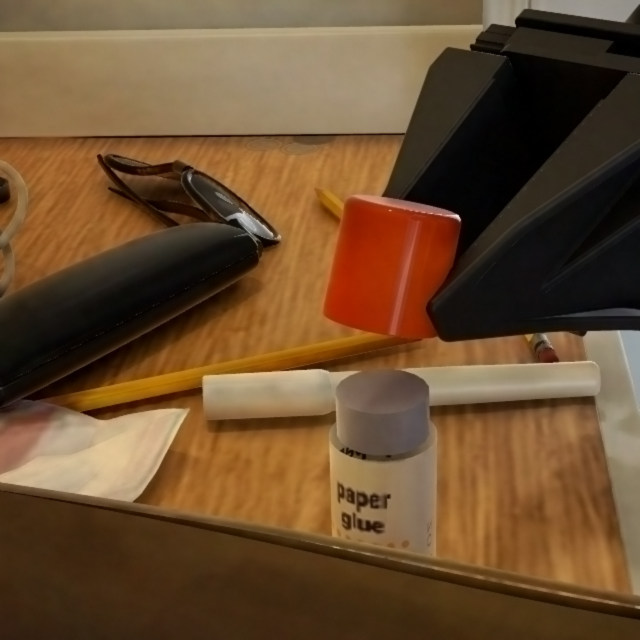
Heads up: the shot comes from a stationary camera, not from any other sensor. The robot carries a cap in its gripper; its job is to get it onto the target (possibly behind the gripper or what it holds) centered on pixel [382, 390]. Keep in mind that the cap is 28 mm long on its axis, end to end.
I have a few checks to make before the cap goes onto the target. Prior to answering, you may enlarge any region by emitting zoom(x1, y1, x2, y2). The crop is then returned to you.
zoom(240, 120, 540, 420)
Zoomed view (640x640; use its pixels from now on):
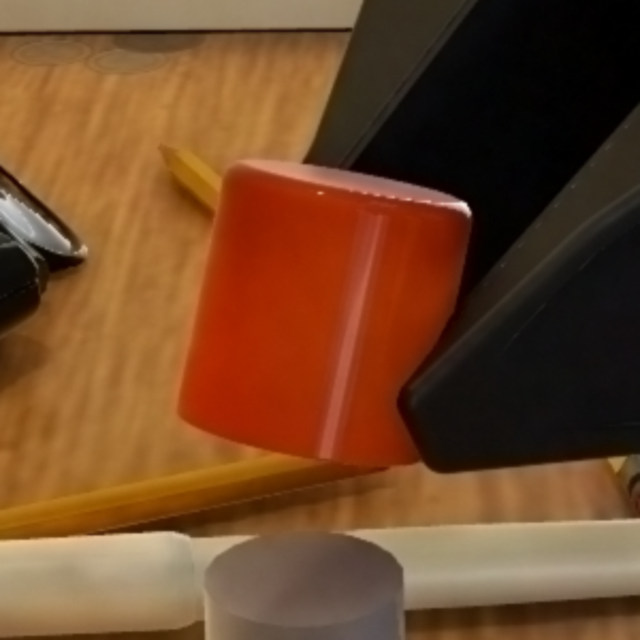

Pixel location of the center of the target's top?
(303, 577)

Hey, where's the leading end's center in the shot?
(299, 435)

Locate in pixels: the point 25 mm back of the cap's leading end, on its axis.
(343, 204)

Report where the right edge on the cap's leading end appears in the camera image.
(424, 457)

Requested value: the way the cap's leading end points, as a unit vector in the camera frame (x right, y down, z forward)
[-0.17, 0.97, 0.17]

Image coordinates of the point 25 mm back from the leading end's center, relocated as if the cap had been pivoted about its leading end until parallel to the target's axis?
(294, 215)

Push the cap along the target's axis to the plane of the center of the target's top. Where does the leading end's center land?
(302, 576)

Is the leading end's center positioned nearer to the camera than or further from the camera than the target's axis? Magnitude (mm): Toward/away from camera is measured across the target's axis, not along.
further, 0.1 mm

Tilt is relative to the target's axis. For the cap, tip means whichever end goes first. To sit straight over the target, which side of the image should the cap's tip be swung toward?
Right

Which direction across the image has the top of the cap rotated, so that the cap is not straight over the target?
Right

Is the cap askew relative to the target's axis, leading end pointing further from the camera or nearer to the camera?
nearer

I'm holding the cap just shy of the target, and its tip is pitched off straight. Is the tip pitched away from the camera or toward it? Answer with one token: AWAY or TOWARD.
TOWARD
